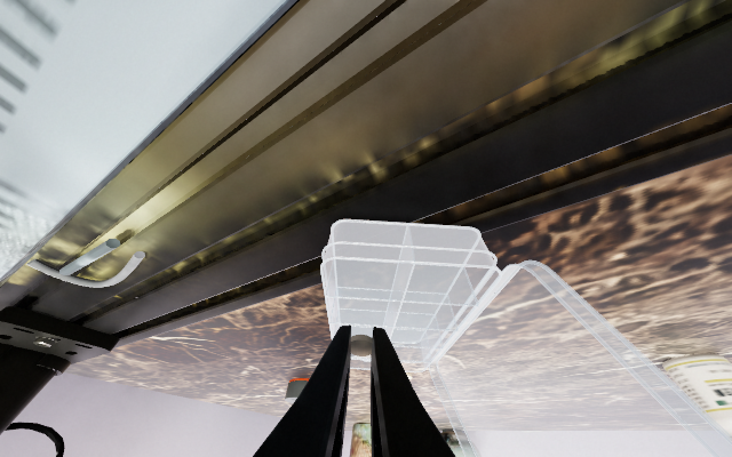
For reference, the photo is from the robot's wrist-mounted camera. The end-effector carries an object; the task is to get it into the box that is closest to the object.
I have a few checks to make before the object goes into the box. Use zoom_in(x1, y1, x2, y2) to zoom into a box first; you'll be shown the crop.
zoom_in(280, 260, 420, 400)
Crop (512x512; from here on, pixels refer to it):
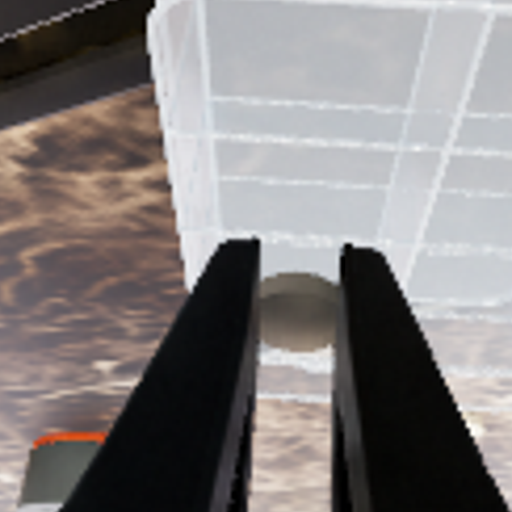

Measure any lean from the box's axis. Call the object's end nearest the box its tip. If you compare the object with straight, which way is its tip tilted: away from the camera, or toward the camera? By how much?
Away from the camera, 12 degrees

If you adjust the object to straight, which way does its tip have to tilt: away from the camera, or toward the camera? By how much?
Toward the camera, 12 degrees

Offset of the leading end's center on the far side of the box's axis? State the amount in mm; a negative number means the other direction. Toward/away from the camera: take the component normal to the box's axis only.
-16.6
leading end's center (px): (299, 293)
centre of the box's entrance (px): (296, 274)
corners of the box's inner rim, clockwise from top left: (185, 230), (413, 245), (392, 311), (195, 299)
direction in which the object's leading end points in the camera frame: [0.05, -0.51, 0.86]
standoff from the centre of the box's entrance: 8.5 mm
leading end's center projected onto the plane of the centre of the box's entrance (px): (303, 222)
